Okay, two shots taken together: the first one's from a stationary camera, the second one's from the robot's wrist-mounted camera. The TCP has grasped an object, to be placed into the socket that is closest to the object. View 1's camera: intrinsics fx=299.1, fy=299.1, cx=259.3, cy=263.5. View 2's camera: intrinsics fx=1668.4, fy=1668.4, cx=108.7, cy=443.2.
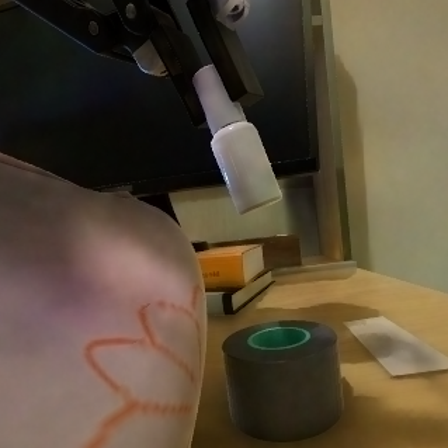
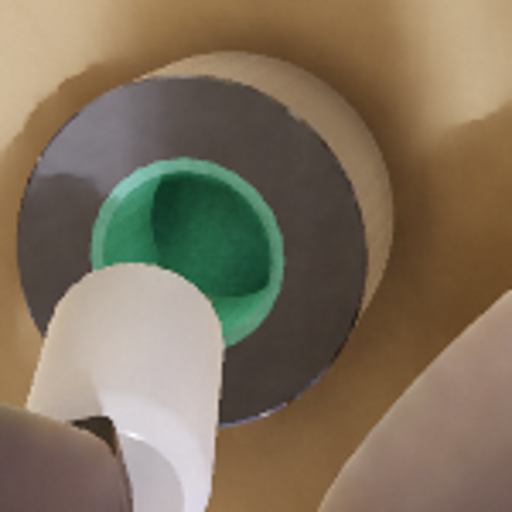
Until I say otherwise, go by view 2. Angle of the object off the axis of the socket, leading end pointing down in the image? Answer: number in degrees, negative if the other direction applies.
-12
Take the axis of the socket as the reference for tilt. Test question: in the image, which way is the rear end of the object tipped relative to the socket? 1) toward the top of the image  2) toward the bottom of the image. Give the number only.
2
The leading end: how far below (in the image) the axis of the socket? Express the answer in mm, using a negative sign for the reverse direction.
-4
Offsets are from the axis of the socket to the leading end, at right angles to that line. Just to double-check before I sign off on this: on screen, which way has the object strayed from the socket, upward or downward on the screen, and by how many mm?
Upward, 4 mm
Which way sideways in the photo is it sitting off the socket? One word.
right
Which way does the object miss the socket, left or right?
right
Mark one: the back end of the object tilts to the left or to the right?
right
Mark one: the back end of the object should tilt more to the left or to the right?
left
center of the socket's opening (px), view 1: (278, 337)
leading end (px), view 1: (261, 207)
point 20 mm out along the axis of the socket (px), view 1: (274, 295)
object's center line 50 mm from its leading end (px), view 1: (215, 91)
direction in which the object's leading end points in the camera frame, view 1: [0.38, 0.92, 0.11]
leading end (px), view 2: (136, 338)
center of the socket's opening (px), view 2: (185, 258)
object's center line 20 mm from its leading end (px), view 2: (120, 426)
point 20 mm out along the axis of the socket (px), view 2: (152, 288)
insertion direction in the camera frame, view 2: [0.27, -0.31, 0.91]
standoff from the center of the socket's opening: 60 mm
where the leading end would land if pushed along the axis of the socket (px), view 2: (241, 235)
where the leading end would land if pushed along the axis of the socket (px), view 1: (276, 344)
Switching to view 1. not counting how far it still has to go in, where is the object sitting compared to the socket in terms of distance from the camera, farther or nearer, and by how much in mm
nearer, 9 mm
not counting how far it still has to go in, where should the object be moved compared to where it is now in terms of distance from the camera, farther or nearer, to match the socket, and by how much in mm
farther, 9 mm
